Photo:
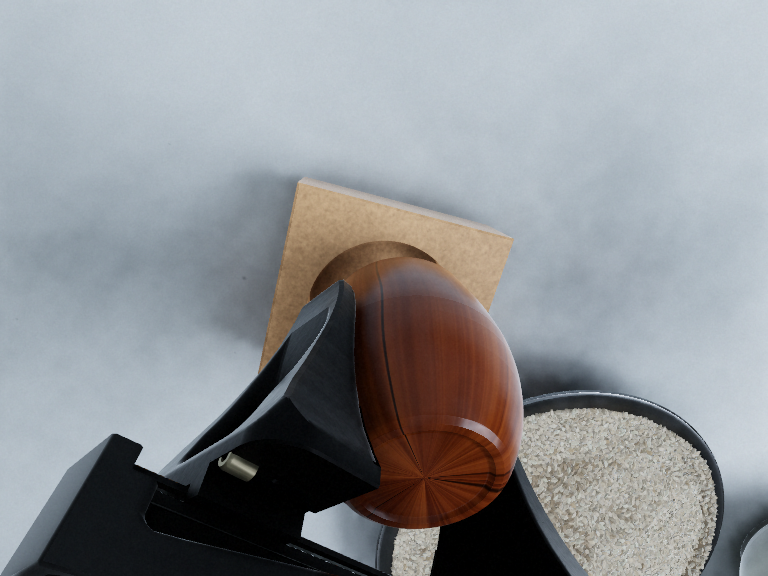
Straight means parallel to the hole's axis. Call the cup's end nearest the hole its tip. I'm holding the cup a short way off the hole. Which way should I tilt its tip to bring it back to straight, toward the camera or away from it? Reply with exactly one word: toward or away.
away
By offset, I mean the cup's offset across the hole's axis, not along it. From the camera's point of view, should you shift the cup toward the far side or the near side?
The far side
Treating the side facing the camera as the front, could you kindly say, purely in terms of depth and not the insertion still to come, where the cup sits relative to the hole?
In front of it
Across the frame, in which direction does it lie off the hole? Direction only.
right
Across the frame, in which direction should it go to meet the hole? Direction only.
left
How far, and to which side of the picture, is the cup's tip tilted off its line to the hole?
6° to the right
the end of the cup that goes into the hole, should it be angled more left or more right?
left
